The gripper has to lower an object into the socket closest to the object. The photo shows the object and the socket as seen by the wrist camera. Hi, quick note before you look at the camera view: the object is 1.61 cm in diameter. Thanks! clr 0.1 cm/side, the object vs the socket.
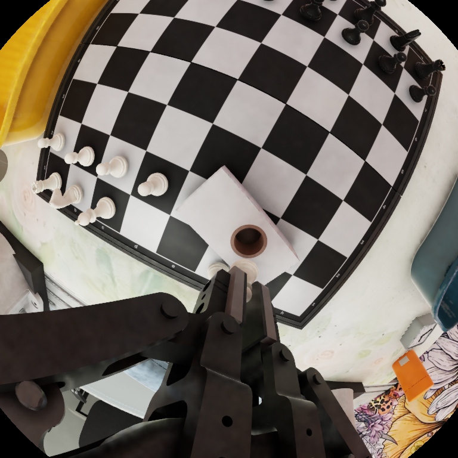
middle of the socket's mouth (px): (248, 242)
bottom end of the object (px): (243, 270)
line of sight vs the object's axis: 32°
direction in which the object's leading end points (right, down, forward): [0.08, -0.35, 0.93]
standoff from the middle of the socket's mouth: 13.6 mm
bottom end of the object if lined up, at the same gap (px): (249, 252)
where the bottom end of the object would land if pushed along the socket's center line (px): (243, 259)
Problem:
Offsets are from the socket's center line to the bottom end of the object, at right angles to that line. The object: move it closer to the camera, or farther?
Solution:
Closer
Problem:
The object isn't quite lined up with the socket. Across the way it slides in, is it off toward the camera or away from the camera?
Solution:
away
